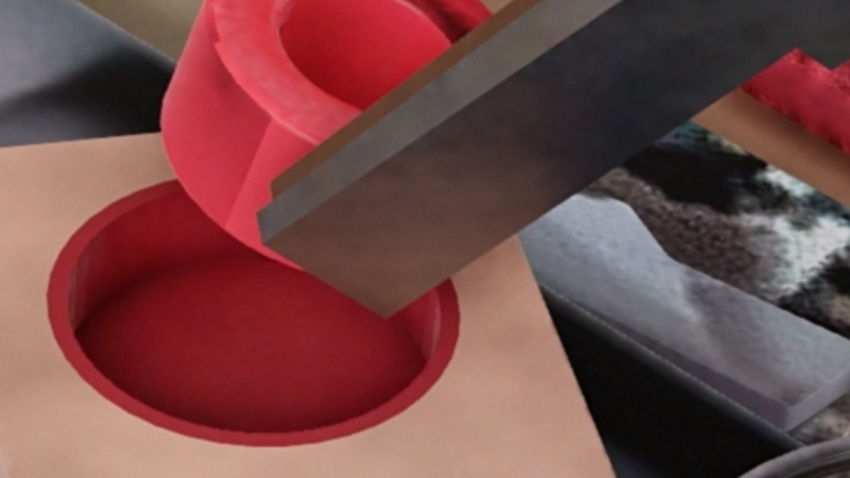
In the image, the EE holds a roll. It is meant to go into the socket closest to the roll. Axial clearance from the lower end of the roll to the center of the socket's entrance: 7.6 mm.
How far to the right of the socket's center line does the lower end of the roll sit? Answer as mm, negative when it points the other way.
4.7
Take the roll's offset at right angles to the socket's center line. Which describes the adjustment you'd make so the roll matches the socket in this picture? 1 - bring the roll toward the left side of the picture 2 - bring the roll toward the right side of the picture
1
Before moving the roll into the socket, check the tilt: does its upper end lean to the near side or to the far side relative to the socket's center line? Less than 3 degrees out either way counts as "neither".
neither
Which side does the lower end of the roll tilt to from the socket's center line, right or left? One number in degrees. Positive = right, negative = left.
-14
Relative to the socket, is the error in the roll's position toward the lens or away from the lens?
Away from the lens
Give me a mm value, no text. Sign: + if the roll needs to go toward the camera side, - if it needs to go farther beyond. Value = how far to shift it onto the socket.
11.6
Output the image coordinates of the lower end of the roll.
(318, 165)
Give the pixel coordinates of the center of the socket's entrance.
(254, 305)
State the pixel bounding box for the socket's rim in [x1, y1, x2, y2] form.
[66, 184, 439, 433]
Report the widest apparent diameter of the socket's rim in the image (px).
373 px
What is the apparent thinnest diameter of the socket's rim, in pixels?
246 px
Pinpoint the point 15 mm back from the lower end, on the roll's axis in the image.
(370, 47)
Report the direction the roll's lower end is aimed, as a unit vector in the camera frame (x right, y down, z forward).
[-0.33, 0.69, 0.64]
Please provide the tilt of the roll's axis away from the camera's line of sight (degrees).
51 degrees
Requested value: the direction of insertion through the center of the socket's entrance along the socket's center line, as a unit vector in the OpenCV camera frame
[-0.09, 0.75, 0.65]
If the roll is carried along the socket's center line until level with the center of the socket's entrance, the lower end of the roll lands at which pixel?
(312, 228)
